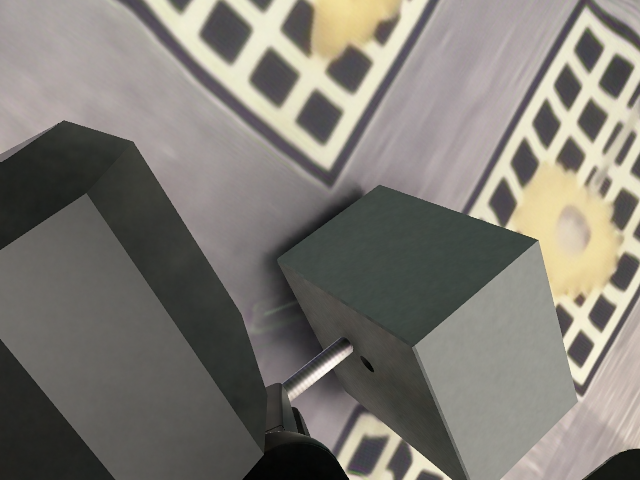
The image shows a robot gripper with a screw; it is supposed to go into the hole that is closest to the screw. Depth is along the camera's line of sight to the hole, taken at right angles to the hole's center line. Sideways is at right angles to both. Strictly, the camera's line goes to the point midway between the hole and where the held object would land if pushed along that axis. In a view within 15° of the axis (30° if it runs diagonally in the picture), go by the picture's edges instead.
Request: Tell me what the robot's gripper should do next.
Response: Move the screw 8.1 mm toward the bottom of the picture and 4.1 mm further from the camera. Then guide it straight in.
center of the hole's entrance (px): (367, 364)
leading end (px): (348, 342)
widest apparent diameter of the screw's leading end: 19 px
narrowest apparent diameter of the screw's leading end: 5 px
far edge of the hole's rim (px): (365, 365)
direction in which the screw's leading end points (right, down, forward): [0.77, -0.56, 0.30]
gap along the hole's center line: 1.4 mm
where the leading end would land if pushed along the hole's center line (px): (352, 339)
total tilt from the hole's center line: 0.8°
